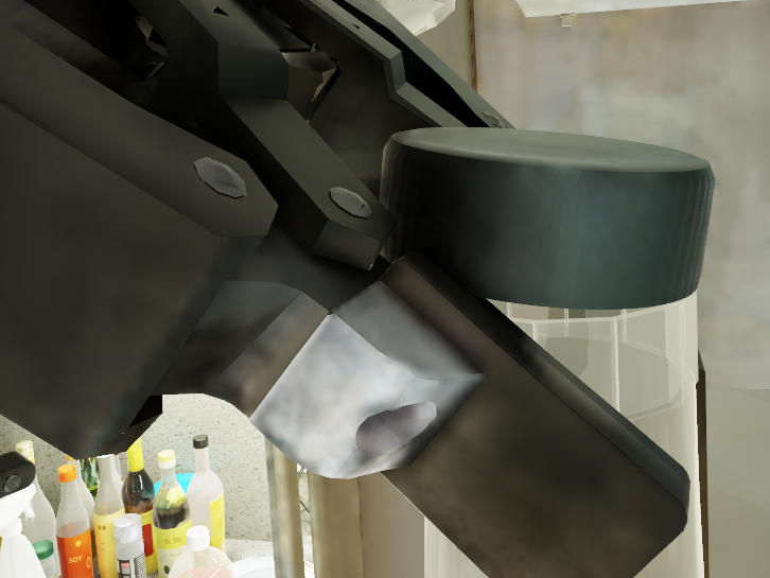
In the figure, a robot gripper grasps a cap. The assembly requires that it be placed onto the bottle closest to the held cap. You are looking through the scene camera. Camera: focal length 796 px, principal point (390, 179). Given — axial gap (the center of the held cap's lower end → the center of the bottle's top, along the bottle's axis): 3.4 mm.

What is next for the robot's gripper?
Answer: Swing the cap's rear end 8 deg left and 2 deg away from the camera, pivoting on its leading end. Shift the cap 2.4 mm right. Then slide it straight on.
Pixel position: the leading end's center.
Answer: (532, 260)
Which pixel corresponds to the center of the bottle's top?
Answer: (551, 284)
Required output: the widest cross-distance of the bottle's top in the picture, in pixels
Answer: 274
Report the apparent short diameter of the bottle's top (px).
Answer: 66
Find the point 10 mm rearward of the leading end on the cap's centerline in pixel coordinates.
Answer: (539, 185)
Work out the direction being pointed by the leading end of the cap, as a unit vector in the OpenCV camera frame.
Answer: [-0.07, 0.98, 0.17]
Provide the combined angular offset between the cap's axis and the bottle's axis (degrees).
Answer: 8
